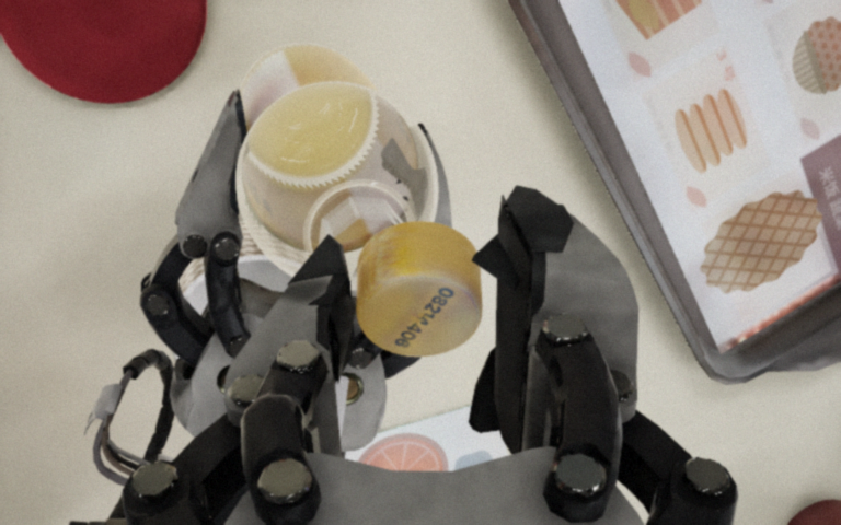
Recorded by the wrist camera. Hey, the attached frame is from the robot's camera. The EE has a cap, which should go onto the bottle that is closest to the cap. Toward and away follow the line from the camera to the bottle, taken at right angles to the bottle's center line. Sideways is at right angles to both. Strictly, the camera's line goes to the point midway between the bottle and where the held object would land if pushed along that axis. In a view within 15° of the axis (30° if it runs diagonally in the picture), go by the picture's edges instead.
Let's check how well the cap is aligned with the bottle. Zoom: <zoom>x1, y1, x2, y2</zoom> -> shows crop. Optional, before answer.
<zoom>250, 120, 550, 420</zoom>
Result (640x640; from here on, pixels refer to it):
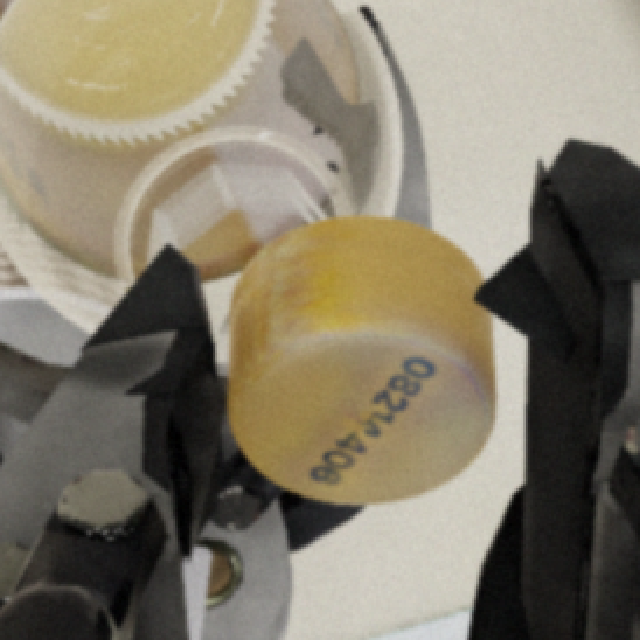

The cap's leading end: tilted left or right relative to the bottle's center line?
right

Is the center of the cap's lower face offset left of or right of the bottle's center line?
right

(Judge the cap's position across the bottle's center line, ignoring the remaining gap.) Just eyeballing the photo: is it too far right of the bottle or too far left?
It's too far right.

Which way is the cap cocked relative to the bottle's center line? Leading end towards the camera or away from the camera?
towards

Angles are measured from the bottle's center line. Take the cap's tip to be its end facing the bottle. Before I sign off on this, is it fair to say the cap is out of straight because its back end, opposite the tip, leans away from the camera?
Yes

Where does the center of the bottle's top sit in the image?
[256, 292]

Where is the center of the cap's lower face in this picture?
[360, 310]

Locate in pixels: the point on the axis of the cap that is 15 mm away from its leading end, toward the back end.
[362, 409]

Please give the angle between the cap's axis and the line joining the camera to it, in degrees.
44.0 degrees

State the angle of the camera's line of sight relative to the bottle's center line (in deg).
24.2 degrees

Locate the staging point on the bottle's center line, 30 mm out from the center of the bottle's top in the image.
[307, 400]

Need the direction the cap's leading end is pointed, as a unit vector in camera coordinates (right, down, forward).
[-0.01, -0.69, 0.72]

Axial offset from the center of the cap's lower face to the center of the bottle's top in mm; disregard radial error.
12.6 mm
